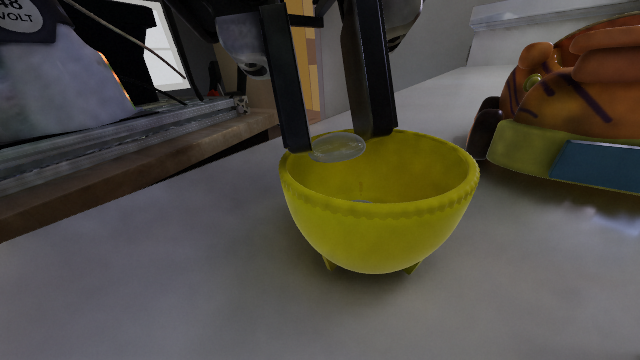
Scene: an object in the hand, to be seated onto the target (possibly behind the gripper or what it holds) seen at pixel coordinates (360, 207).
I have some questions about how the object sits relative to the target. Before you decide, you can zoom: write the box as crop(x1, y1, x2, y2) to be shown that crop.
crop(240, 100, 410, 270)
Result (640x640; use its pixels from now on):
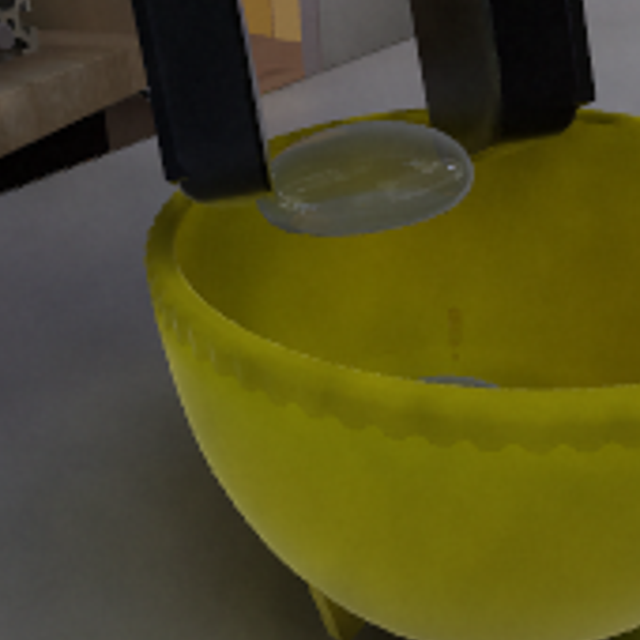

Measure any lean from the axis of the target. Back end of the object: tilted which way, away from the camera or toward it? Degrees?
Away from the camera, 10°

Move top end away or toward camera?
toward

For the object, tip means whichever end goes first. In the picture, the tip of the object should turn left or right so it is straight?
left

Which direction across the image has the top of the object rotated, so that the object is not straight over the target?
Left

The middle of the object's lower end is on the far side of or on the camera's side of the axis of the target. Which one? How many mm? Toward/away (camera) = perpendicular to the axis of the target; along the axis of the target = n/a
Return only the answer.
3.9 mm to the camera's side

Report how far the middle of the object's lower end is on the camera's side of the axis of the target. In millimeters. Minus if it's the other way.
3.9
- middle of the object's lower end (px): (365,212)
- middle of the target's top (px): (452,403)
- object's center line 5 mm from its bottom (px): (357,155)
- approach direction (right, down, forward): [0.07, 0.86, 0.50]
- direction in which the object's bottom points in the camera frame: [0.15, 0.93, 0.33]
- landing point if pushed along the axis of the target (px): (372,425)
